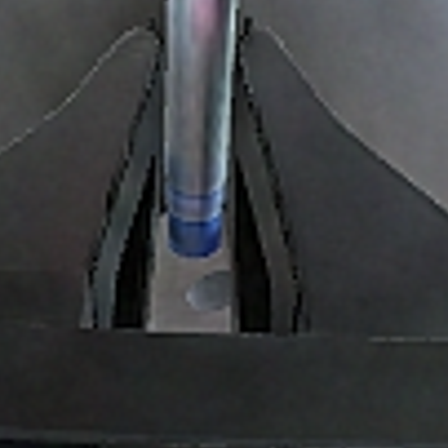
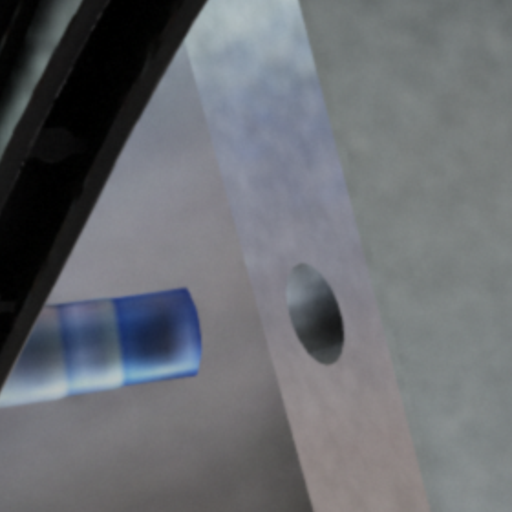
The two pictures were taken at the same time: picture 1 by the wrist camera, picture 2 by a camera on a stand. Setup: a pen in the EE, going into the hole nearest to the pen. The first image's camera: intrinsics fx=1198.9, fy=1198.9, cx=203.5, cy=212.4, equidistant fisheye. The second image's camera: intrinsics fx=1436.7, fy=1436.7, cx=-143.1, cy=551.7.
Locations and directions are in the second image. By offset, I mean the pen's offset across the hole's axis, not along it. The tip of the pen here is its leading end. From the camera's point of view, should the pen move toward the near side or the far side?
Toward the far side.
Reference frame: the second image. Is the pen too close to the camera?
Yes.
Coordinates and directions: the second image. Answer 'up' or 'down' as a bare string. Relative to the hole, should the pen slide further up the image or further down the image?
down
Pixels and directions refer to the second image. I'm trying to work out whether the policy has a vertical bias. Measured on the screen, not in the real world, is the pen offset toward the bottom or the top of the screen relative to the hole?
Top
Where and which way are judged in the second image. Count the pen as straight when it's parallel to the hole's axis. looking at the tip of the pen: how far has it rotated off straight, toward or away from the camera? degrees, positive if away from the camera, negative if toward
-14.4°
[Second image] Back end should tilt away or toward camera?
toward
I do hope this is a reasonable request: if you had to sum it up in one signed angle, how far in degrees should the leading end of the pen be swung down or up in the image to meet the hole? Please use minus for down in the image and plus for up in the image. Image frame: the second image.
+11.5°
